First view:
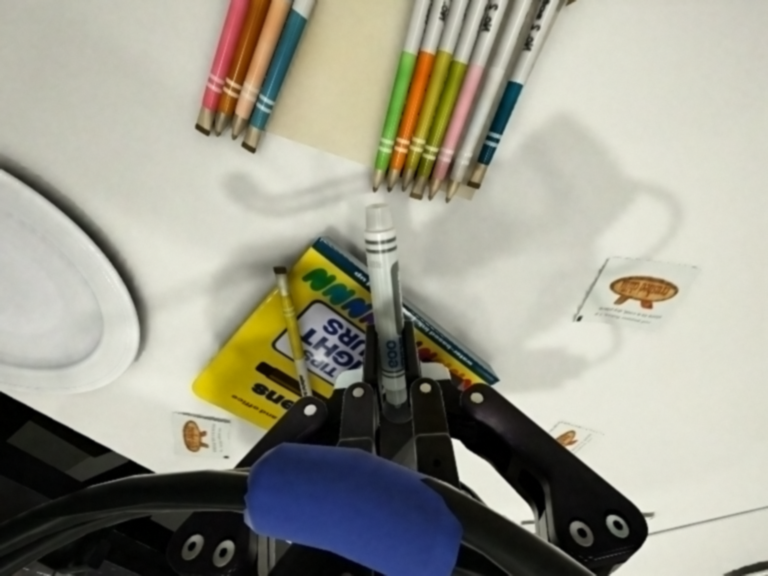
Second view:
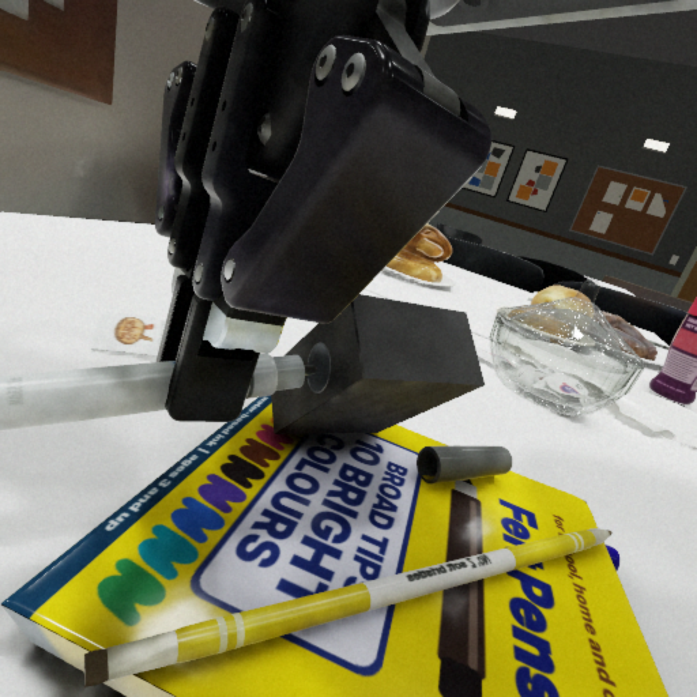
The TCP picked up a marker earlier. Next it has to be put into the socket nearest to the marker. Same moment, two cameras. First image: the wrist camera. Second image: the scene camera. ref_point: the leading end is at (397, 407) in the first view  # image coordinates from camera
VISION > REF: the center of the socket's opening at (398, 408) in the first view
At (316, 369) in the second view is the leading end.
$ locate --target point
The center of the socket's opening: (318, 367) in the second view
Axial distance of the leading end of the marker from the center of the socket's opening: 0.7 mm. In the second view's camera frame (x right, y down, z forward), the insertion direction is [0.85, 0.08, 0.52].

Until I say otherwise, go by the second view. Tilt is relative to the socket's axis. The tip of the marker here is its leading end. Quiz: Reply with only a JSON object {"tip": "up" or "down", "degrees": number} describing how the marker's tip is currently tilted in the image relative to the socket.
{"tip": "up", "degrees": 9}
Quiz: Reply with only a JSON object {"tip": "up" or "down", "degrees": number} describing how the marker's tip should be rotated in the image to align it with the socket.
{"tip": "down", "degrees": 9}
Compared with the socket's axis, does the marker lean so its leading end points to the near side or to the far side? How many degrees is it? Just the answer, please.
far side, 2 degrees
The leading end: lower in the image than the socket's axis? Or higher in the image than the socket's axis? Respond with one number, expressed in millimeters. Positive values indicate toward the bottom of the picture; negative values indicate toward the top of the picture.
0.5
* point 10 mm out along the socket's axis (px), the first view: (398, 396)
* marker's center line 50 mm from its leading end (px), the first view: (389, 332)
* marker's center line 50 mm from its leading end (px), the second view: (172, 385)
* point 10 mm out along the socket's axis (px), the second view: (293, 366)
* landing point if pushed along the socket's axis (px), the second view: (318, 369)
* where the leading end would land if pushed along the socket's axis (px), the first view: (397, 408)
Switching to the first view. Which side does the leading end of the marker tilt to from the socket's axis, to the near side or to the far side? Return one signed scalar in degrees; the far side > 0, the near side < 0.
-7
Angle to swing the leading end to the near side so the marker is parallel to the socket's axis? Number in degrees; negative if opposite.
-7
